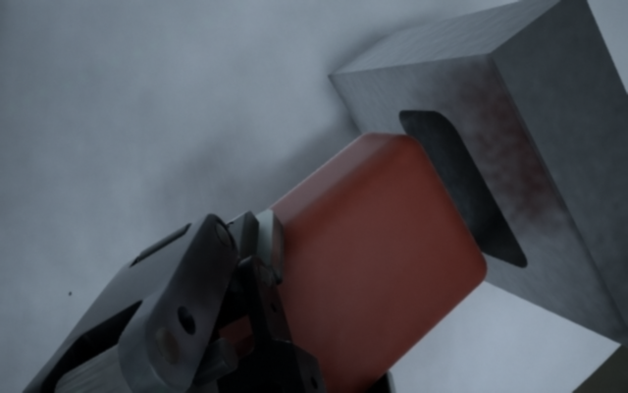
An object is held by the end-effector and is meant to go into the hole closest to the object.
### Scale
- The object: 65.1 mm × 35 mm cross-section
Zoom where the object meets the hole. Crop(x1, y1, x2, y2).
crop(230, 40, 570, 380)
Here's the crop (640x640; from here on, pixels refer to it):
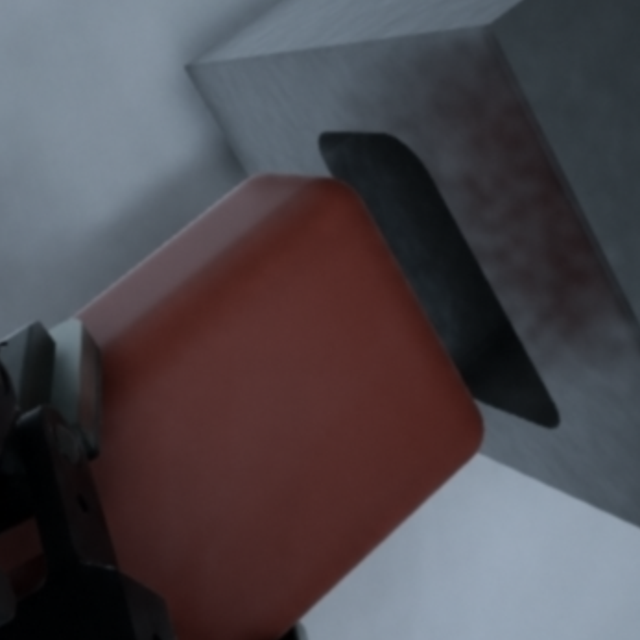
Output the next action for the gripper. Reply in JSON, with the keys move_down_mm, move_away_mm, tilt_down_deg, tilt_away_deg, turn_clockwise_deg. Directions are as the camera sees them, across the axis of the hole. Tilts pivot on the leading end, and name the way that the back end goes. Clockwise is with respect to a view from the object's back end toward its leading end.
{"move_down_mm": 3.6, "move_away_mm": -0.1, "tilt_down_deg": -2, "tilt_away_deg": 3, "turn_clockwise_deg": -3}
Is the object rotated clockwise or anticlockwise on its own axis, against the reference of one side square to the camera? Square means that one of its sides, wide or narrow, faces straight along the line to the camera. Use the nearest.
clockwise
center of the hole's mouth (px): (435, 279)
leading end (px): (384, 295)
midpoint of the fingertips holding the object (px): (154, 483)
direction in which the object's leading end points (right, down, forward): [0.76, -0.61, 0.25]
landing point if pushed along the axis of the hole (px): (423, 265)
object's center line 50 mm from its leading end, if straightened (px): (182, 454)
